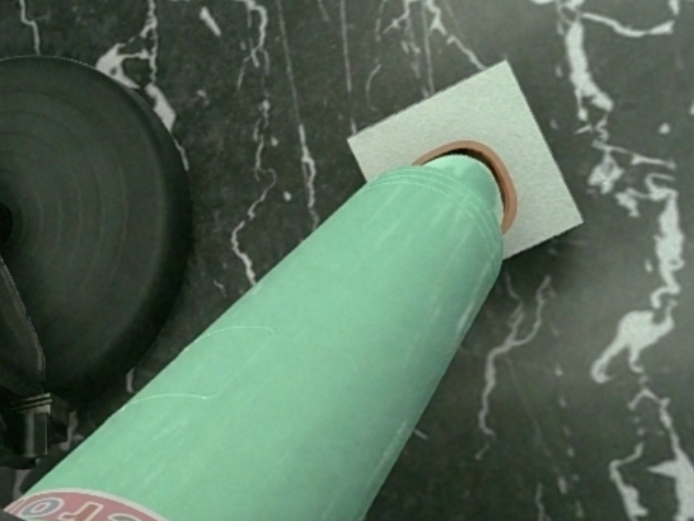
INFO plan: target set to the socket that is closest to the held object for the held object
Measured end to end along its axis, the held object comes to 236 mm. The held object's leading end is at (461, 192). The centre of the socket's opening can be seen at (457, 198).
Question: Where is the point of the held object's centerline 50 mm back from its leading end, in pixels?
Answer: (402, 267)

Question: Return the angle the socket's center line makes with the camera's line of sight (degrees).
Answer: 3°

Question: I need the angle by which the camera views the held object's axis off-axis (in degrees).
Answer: 20°

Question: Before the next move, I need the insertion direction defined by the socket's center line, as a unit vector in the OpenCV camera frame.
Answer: [0.21, -0.14, 0.97]

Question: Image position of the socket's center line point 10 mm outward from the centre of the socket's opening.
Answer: (459, 200)

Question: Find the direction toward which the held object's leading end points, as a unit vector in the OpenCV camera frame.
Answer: [0.44, -0.38, 0.81]

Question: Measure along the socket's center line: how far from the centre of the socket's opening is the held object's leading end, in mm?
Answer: Unclear from nearly end-on: roughly 6 to 36 mm. A look from the side would help.

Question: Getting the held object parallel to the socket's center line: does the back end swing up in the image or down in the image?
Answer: up

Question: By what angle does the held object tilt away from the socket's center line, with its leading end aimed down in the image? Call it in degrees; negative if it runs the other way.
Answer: -15

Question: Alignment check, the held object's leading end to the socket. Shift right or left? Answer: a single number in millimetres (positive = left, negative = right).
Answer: +0.1

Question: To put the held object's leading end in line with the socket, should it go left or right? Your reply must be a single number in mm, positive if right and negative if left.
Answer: -0.1

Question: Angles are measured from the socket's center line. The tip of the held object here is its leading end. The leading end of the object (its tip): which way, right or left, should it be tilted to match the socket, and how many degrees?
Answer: Left, 14°

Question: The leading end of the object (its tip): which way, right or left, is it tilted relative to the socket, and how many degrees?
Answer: Right, 14°

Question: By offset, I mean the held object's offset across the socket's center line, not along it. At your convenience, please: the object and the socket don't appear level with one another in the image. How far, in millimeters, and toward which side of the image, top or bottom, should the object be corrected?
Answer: Toward the bottom, 1.9 mm

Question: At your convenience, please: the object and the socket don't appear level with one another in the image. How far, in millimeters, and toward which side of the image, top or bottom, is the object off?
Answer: Toward the top, 1.9 mm
